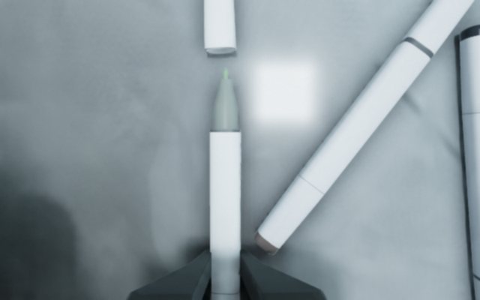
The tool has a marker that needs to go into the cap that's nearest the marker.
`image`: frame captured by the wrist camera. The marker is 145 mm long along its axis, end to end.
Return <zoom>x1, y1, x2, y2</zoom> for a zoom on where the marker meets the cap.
<zoom>170, 30, 270, 130</zoom>
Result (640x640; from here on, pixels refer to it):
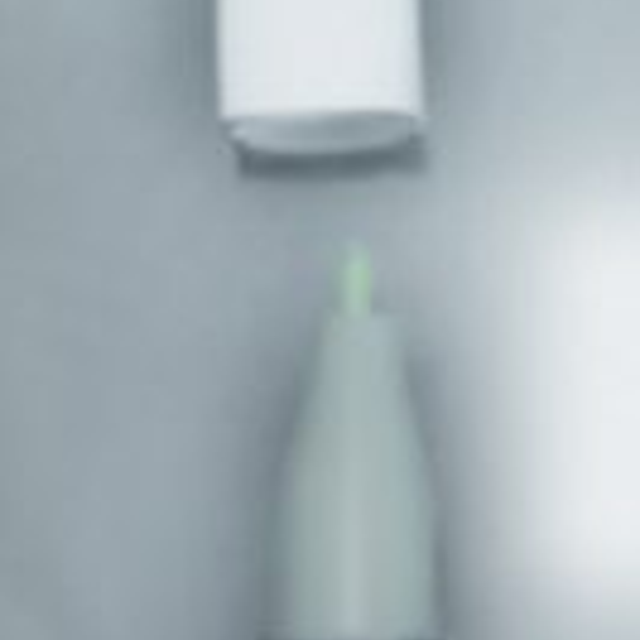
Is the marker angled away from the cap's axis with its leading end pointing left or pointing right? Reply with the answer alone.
right
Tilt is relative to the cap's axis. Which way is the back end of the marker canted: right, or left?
It's canted left.
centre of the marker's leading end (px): [356, 238]
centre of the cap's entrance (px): [324, 135]
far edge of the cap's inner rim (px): [325, 154]
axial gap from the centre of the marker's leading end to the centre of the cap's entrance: 8 mm
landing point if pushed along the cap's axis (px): [352, 134]
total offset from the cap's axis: 2 mm
